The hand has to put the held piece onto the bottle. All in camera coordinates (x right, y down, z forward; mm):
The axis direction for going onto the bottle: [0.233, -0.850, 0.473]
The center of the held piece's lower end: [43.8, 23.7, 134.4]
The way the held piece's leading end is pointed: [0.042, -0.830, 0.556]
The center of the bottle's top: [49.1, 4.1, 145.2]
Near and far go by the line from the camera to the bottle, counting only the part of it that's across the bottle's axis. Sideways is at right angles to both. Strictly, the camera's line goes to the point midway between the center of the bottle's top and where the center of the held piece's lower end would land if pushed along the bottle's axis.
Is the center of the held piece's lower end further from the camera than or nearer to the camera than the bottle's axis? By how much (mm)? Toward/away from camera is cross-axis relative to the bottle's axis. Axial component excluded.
further, 0.1 mm

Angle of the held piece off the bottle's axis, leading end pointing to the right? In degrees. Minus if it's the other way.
-12

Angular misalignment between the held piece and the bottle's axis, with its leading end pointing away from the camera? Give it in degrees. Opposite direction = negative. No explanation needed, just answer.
2
